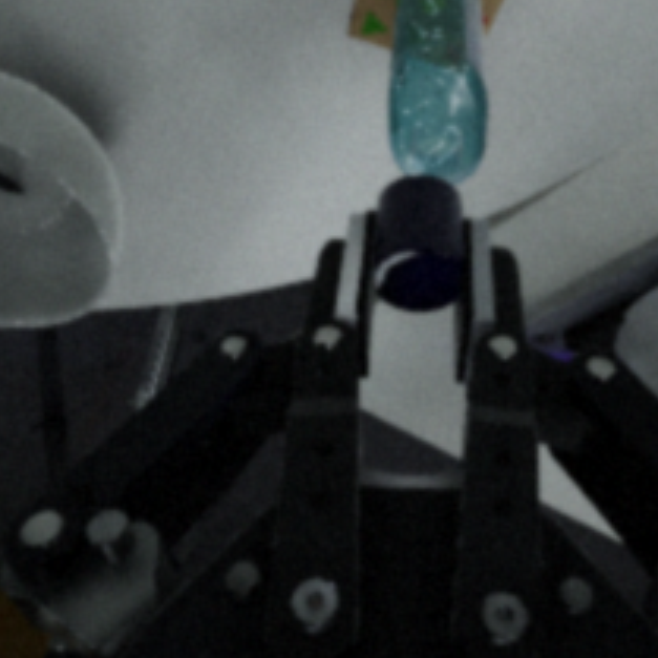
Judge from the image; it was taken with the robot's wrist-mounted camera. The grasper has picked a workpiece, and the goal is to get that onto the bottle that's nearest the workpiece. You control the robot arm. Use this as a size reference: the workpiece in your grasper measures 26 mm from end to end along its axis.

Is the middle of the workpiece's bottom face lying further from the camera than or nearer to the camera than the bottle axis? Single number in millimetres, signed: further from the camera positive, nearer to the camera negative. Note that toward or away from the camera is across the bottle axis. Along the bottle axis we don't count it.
-7.8

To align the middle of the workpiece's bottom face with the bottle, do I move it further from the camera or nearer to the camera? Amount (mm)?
7.8 mm further
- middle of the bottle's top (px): (435, 135)
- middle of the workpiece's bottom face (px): (419, 207)
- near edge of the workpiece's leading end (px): (419, 173)
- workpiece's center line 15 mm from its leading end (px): (419, 248)
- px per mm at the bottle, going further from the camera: 2.6
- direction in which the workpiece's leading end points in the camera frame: [0.01, -0.74, 0.68]
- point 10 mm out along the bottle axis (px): (435, 156)
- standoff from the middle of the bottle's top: 39.3 mm
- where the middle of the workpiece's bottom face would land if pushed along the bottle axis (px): (422, 114)
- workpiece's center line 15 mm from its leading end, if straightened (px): (418, 249)
